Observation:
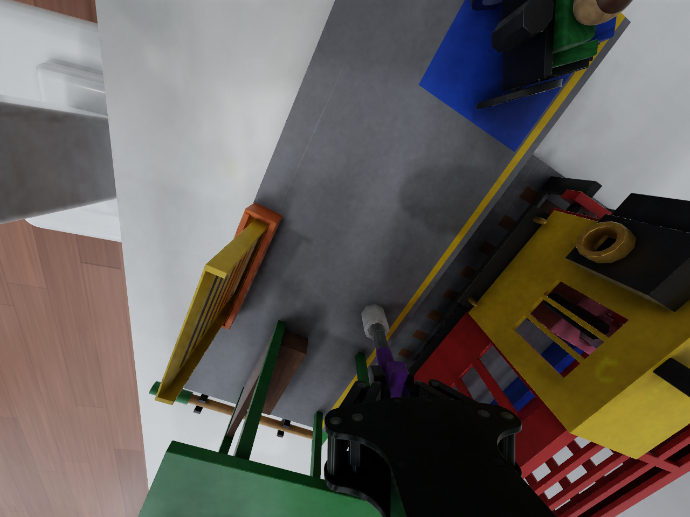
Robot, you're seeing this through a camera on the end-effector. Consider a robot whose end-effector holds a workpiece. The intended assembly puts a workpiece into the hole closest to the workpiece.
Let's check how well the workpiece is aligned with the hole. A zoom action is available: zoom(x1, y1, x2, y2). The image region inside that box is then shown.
zoom(330, 280, 430, 380)
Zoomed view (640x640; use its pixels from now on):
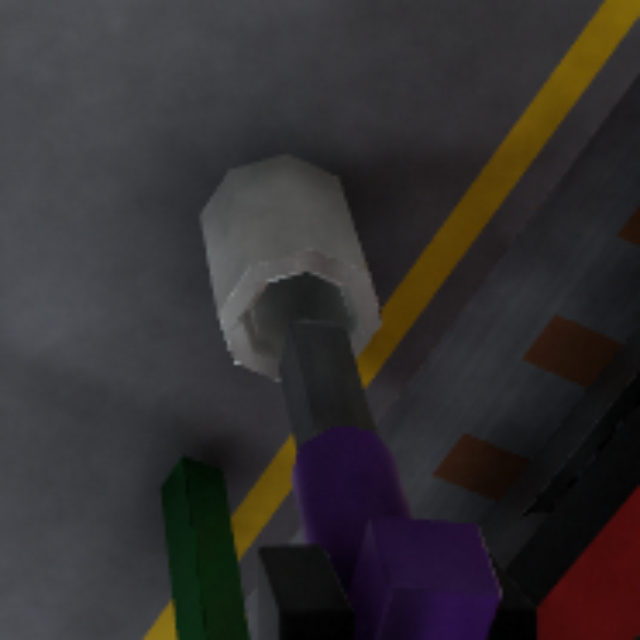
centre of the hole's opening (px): x=300, y=319
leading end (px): x=308, y=335
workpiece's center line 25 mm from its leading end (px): x=343, y=470
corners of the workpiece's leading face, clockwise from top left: x=289, y=313, x=338, y=317, x=327, y=357, x=279, y=353
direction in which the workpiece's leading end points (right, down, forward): [-0.05, -0.39, 0.92]
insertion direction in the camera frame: [-0.05, -0.38, 0.92]
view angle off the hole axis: 39°
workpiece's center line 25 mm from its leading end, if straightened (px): x=342, y=469
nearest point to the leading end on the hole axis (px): x=309, y=351
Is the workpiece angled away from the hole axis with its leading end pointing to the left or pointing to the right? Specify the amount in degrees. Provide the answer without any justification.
0°
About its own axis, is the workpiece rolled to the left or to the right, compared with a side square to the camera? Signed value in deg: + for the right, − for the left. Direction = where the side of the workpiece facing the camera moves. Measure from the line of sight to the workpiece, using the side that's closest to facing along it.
23
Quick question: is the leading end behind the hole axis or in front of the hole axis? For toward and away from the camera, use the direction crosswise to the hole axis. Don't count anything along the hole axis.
in front
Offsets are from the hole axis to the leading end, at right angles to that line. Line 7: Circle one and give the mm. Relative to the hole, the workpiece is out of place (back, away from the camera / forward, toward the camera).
Forward, toward the camera, 3 mm
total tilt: 0°
